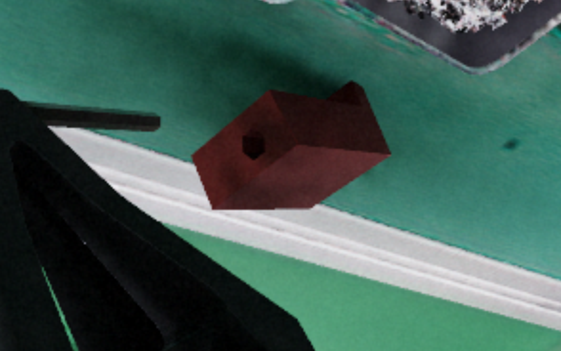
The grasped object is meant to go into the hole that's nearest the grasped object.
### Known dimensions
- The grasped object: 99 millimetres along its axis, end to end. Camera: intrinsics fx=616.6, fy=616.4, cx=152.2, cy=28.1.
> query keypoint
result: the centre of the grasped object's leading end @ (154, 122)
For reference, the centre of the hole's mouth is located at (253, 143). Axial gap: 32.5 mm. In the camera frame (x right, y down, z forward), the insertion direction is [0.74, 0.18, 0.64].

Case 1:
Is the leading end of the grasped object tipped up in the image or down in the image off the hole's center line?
Up
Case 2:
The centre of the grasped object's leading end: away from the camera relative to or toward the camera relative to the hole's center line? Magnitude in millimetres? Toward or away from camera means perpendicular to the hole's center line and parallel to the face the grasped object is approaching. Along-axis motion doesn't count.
Away, 9 mm
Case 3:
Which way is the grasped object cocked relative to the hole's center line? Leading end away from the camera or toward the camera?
Away
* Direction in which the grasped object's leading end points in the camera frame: [0.64, 0.16, 0.76]
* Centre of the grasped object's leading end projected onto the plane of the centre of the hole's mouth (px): (231, 131)
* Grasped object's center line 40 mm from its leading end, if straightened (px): (29, 107)
